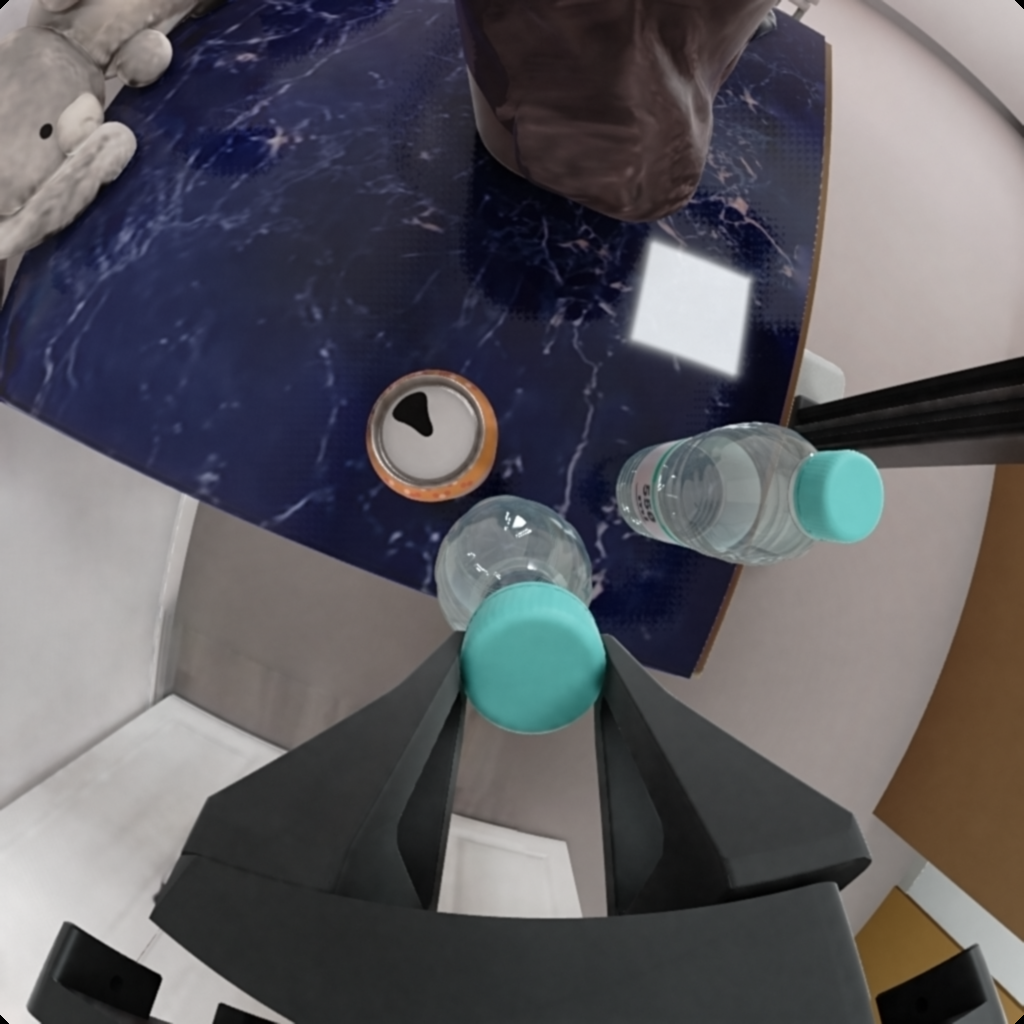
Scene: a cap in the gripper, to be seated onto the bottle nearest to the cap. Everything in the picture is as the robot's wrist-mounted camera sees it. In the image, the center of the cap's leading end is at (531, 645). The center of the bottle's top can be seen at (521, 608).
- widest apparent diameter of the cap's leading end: 133 px
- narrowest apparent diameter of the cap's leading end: 122 px
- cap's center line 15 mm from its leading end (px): (533, 672)
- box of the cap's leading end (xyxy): [464, 581, 597, 703]
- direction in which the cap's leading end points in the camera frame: [0.02, -0.12, 0.99]
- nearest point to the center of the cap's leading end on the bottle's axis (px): (530, 645)
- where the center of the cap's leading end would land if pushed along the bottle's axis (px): (521, 609)

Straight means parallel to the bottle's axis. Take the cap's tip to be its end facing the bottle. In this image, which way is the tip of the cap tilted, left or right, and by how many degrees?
Right, 4 degrees

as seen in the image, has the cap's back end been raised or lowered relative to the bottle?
it's been lowered.
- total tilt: 6°
